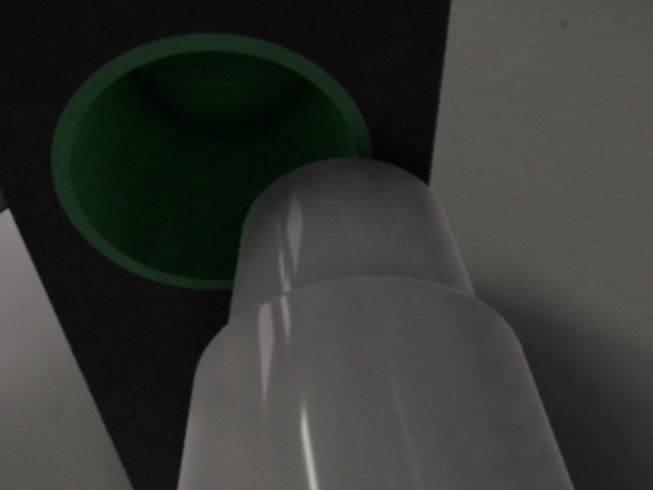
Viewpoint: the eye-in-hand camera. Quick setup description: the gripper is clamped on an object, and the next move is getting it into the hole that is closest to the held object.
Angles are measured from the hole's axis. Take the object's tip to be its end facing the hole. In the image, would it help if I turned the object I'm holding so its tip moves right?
No

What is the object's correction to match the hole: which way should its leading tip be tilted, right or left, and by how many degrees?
Left, 5 degrees

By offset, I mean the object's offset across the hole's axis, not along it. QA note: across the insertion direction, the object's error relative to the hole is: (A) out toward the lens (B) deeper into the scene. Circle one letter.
B

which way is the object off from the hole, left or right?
right

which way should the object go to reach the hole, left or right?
left
